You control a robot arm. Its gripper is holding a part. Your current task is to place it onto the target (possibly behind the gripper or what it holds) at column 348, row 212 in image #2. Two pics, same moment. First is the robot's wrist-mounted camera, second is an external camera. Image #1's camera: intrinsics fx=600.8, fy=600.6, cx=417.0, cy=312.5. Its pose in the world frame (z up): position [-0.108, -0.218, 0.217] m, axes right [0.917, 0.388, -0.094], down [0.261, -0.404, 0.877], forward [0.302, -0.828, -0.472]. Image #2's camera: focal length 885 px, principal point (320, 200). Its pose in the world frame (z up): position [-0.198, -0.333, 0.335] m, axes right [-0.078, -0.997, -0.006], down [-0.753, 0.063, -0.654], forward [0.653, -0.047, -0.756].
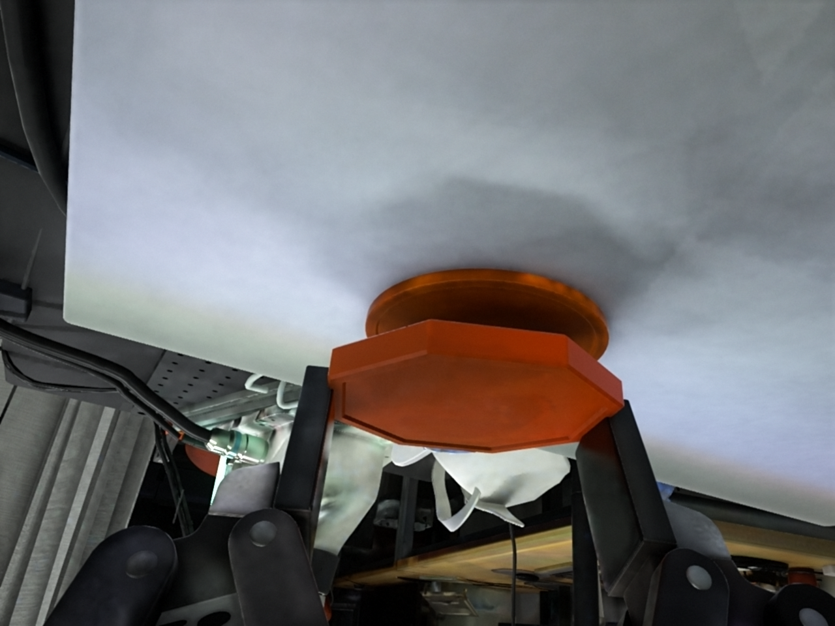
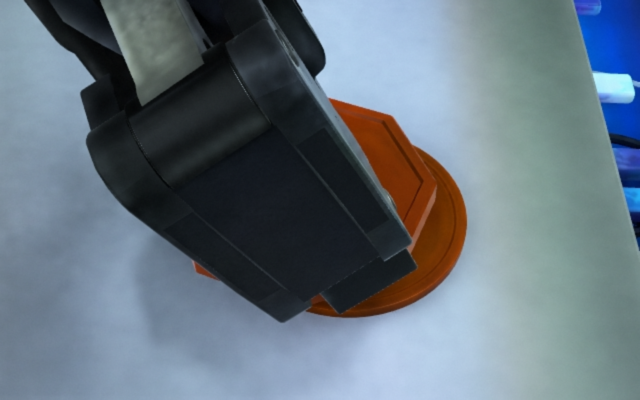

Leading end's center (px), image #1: (467, 384)
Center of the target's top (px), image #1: (483, 343)
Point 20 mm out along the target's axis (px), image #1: (480, 412)
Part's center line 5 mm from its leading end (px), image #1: (467, 404)
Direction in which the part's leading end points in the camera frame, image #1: [0.08, -0.88, 0.48]
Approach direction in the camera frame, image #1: [0.09, -0.88, 0.47]
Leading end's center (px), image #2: (300, 198)
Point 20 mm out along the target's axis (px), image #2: (349, 163)
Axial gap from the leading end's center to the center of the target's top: 19.3 mm
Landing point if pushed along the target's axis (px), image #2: (302, 245)
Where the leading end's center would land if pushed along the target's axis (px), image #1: (472, 313)

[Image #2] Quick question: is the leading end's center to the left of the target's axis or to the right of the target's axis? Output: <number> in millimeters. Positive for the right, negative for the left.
-12.7

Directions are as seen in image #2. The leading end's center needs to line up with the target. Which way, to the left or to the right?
Right

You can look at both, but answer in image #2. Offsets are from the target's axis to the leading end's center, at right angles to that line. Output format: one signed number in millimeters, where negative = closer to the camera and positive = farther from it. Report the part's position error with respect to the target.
-11.8

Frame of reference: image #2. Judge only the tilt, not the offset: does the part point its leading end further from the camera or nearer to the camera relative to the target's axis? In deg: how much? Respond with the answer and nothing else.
Nearer, 1°
